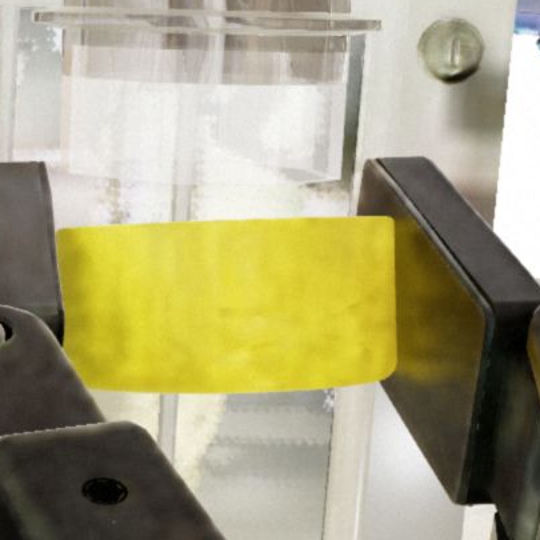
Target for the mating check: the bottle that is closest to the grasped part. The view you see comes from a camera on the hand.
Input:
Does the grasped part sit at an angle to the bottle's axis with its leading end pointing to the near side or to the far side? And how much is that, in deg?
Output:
8° to the far side

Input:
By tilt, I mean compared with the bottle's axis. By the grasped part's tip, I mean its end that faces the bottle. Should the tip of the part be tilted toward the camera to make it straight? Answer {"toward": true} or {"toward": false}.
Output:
{"toward": true}

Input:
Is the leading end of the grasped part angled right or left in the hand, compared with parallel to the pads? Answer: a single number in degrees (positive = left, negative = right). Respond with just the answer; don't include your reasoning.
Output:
1
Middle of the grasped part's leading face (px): (222, 223)
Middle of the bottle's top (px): (195, 172)
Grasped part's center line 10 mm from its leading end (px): (225, 320)
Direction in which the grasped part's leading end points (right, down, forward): [-0.03, -1.00, -0.02]
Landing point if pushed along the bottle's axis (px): (225, 173)
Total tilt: 10°
